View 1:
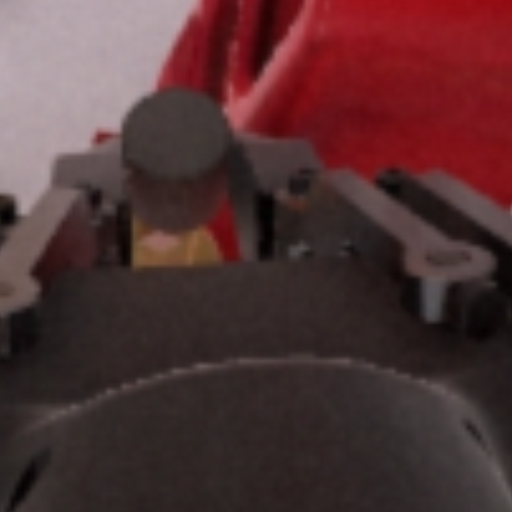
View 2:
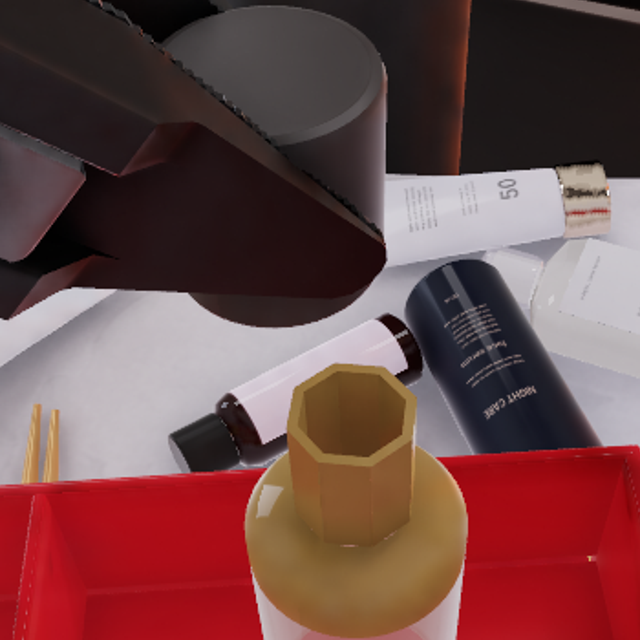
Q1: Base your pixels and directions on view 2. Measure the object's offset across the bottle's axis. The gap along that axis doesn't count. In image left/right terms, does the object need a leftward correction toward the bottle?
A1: No
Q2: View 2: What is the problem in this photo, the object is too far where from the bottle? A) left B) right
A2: A
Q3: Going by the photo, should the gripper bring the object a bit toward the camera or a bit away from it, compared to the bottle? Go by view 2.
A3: A bit away from the camera, 4 mm.
